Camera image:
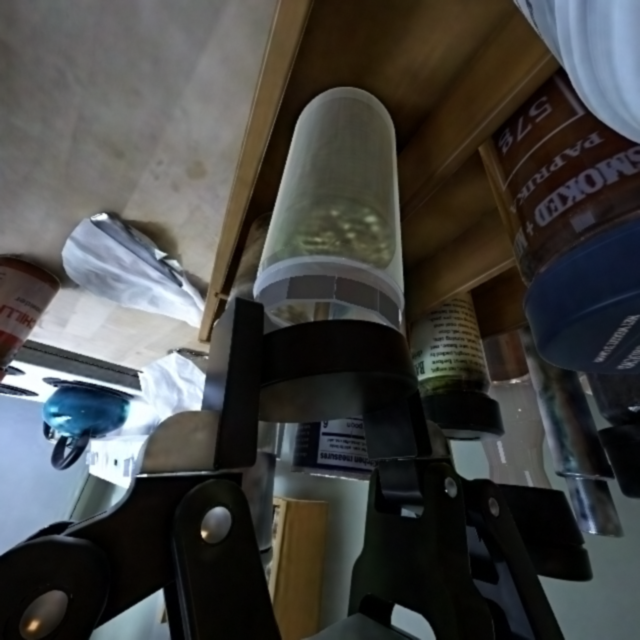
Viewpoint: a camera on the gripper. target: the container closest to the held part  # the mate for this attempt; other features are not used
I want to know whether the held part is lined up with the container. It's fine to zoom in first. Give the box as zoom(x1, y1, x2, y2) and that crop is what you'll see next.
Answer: zoom(170, 210, 460, 500)
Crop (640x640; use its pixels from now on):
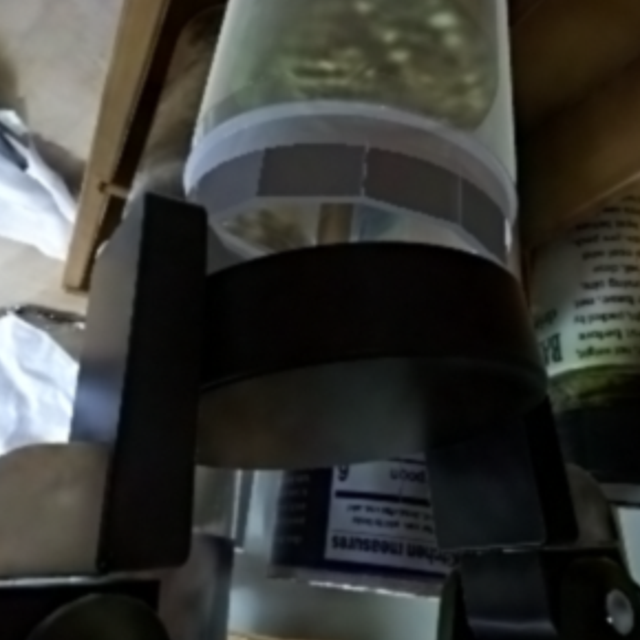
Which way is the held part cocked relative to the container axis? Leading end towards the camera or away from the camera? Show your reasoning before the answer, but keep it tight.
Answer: If it were straight, the held part would be seen about 70° from end-on
It's seen about 68° from end-on
Its rear end leans 70 - 68 = 2° towards the camera, so its leading end points away from the camera
Final answer: away
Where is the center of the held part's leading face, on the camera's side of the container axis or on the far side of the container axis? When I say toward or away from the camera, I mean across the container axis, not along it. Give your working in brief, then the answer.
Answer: Leading end at [336, 335], container at [339, 284]
Gap along the axis ≈ 6.0 mm
Pushed straight on, it lands at [340, 295]
Its miss has a component of 10.8 px away from the camera
Scale that way ≈ 3.0 px/mm
Offset = 10.8 / 3.0 = 3.6 mm
Final answer: far side
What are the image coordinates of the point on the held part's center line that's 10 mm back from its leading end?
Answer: [344, 407]
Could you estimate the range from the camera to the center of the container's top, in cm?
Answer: 8.4 cm
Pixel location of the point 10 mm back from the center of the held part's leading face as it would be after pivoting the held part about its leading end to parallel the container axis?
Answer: [328, 408]
